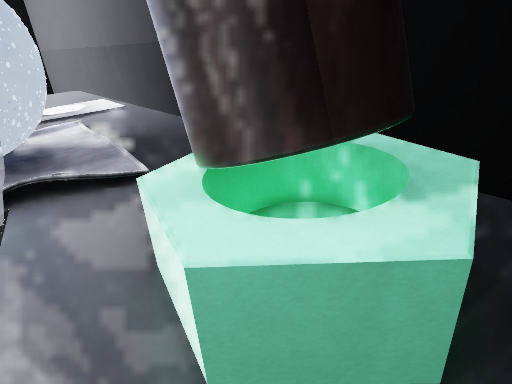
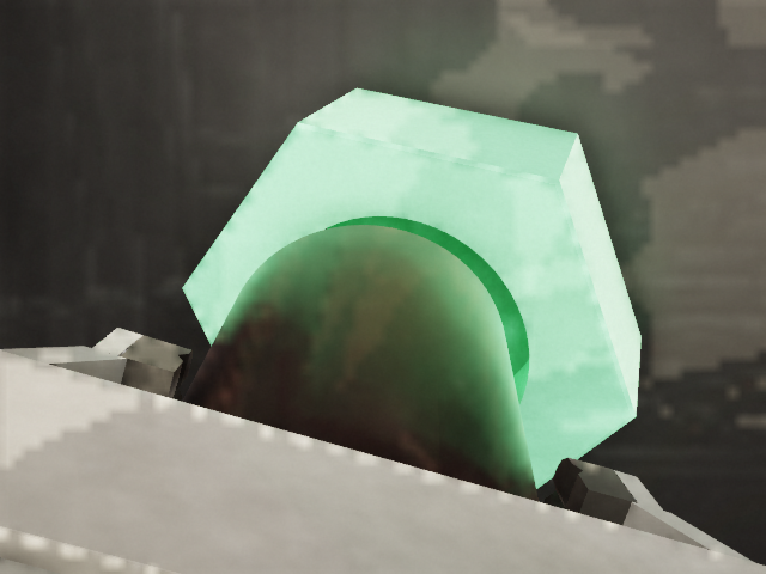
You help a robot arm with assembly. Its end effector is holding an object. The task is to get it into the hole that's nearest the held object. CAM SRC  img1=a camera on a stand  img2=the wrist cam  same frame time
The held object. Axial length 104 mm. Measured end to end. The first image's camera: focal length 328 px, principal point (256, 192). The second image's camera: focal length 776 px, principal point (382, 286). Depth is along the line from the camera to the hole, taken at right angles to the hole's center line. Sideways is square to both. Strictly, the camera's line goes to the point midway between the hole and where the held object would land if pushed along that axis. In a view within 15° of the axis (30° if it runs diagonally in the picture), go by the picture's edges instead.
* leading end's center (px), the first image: (300, 138)
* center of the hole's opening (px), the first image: (302, 169)
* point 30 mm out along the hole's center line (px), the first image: (301, 97)
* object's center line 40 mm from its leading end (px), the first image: (277, 31)
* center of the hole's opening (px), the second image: (392, 348)
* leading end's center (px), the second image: (364, 361)
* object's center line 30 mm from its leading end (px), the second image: (356, 419)
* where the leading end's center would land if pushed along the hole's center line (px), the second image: (381, 336)
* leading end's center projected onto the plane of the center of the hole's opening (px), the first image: (301, 173)
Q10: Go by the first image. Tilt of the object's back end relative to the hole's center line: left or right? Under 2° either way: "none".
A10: left
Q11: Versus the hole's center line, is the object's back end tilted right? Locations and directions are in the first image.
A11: no
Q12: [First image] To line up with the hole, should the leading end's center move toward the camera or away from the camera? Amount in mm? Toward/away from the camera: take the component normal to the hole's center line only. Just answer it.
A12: away, 5.3 mm
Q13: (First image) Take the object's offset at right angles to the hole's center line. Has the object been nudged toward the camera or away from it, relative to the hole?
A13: Toward it
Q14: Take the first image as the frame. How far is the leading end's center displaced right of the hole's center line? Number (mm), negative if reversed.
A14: -0.4
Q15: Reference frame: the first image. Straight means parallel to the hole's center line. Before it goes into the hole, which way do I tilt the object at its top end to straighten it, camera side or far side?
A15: Camera side
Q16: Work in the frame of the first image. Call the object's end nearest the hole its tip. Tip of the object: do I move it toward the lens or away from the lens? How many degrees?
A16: Away from the lens, 10.1°
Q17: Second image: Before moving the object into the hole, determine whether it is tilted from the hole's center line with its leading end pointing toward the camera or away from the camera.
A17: away
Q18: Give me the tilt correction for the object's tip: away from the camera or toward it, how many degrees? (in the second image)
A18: Toward the camera, 9.2°
